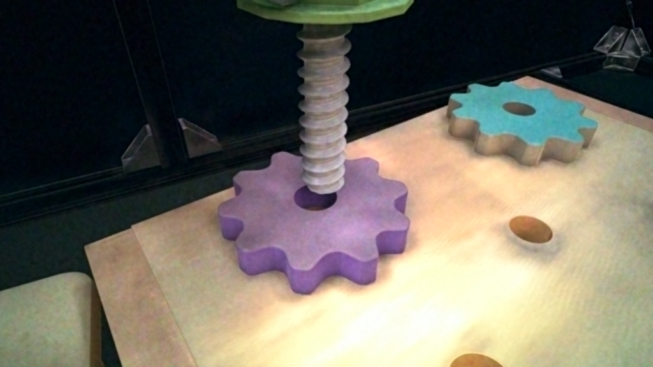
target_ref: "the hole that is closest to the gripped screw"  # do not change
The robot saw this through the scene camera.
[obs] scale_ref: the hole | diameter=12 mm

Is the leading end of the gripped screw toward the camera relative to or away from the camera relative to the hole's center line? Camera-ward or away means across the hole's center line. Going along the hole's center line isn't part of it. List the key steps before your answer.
Bottom at (324, 182), hole at (315, 196)
Gap along the axis ≈ 5.8 mm
Pushed straight in, it lands at (324, 199)
Its miss has a component of 3.1 px toward the camera
Scale that way ≈ 2.25 px/mm
Offset = 3.1 / 2.25 = 1.4 mm
Final answer: toward
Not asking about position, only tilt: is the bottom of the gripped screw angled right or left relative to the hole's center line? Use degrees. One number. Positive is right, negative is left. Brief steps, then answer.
Bottom at (324, 182)
30 mm back along its center line: (325, 74)
If it were straight, that would be at (323, 74)
The difference has a component of 2.0 px right
At about 4.47 px/mm, that's 2.0 / 4.47 = 0.4 mm
Its tail end leans asin(0.4 / 30) = 1° that way, so its bottom points left
Final answer: -1
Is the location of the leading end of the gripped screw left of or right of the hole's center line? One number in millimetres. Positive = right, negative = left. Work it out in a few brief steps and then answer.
Bottom at (324, 182), hole at (315, 196)
Gap along the axis ≈ 5.8 mm
Pushed straight in, it lands at (324, 199)
Its miss has a component of 8.9 px right
Scale that way ≈ 3.6 px/mm
Offset = 8.9 / 3.6 = 2.5 mm
Final answer: 2.5
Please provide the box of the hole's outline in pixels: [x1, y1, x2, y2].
[293, 183, 336, 210]
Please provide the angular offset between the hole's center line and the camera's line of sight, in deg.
52
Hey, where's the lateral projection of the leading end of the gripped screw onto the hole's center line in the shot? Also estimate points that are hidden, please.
(315, 179)
